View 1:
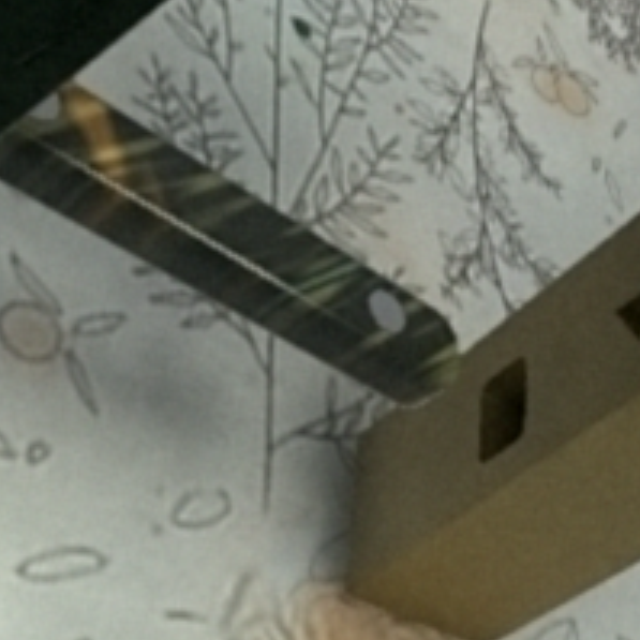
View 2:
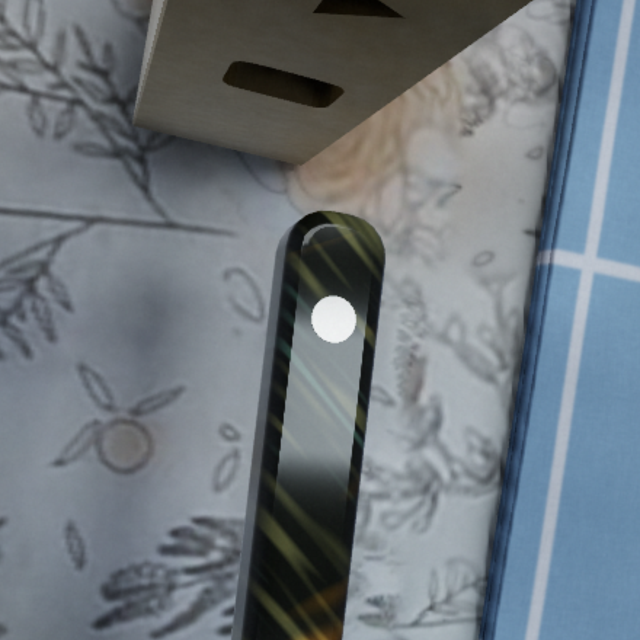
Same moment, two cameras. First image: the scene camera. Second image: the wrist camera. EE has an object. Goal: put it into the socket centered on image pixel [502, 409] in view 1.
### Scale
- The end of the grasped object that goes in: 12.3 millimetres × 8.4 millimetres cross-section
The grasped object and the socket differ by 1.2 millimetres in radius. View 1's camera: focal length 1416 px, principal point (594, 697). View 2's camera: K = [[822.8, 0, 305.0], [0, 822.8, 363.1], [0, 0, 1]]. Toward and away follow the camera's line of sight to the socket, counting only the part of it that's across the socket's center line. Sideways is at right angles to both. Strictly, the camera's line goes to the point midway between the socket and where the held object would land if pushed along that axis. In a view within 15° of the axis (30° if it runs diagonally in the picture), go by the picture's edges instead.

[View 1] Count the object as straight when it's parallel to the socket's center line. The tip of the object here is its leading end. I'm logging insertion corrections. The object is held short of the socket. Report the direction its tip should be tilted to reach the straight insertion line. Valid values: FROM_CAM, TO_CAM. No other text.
TO_CAM

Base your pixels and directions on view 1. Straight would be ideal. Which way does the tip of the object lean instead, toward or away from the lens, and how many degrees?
Away from the lens, 5.2°

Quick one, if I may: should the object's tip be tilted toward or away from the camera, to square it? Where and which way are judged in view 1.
Toward

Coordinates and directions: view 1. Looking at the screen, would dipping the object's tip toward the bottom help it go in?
No

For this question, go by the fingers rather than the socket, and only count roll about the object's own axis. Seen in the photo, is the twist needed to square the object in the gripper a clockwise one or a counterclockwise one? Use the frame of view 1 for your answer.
It's a counterclockwise twist.

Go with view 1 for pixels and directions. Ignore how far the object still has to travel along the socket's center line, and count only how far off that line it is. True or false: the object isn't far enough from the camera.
True

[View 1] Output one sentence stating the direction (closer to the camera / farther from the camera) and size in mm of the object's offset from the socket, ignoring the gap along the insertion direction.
The object is 11.4 mm closer to the camera.
